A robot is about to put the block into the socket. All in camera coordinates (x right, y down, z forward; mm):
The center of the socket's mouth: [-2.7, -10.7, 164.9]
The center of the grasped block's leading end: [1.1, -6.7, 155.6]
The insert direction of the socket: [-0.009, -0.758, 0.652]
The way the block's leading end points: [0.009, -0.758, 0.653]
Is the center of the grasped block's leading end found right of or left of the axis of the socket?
right
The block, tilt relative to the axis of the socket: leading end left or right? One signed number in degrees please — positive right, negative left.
1
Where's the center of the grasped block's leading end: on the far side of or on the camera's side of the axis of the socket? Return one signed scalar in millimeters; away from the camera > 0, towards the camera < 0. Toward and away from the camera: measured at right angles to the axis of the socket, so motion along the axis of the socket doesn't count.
-4.5
